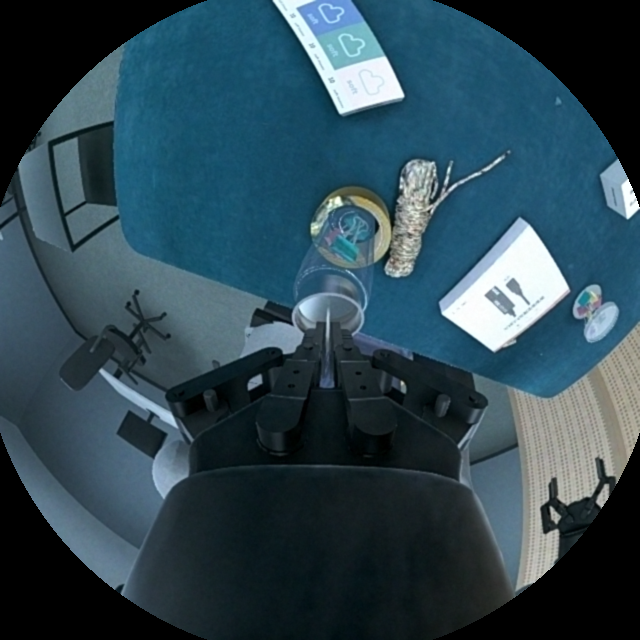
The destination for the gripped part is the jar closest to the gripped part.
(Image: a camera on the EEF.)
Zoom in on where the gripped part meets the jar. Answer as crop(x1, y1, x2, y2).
crop(250, 230, 400, 380)
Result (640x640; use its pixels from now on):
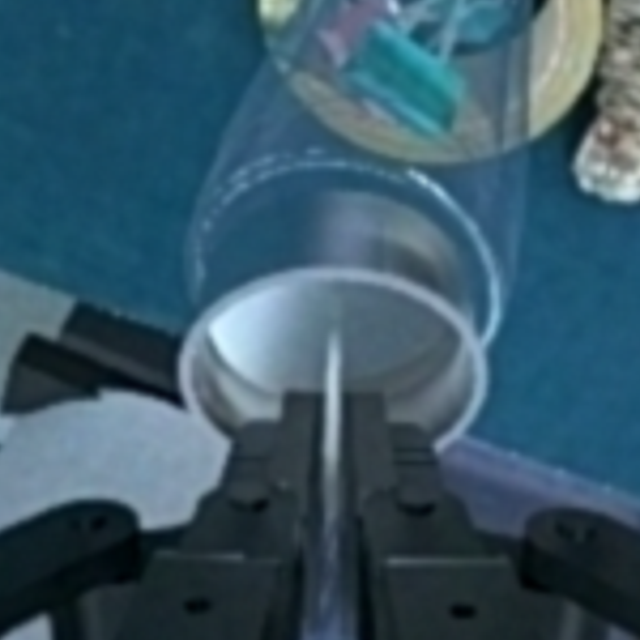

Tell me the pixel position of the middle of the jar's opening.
(341, 292)

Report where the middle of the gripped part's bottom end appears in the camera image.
(334, 295)

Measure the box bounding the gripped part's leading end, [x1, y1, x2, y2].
[202, 190, 467, 384]

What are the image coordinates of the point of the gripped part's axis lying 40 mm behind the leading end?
(331, 475)

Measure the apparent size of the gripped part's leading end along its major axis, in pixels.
265 px

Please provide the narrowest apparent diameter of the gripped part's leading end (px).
194 px

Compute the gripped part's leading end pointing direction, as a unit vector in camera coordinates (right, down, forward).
[0.04, -0.74, 0.67]

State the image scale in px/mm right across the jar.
5.4

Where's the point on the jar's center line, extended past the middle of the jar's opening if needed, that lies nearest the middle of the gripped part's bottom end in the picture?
(335, 314)

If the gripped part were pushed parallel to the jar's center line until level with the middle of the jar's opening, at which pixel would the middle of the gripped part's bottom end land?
(340, 274)

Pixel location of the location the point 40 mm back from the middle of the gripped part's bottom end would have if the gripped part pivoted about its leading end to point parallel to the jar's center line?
(286, 460)

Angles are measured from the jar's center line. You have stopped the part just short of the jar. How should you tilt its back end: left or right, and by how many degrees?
Left, 10°

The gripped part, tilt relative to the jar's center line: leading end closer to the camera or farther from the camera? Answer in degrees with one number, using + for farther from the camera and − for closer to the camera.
-2

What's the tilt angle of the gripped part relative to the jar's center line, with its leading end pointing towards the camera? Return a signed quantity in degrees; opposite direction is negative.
2

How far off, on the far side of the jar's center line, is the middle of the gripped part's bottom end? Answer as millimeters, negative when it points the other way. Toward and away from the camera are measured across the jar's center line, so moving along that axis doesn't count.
-4

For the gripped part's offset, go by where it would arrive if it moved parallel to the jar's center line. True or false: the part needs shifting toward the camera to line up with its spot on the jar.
False

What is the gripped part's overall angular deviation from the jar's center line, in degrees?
11°
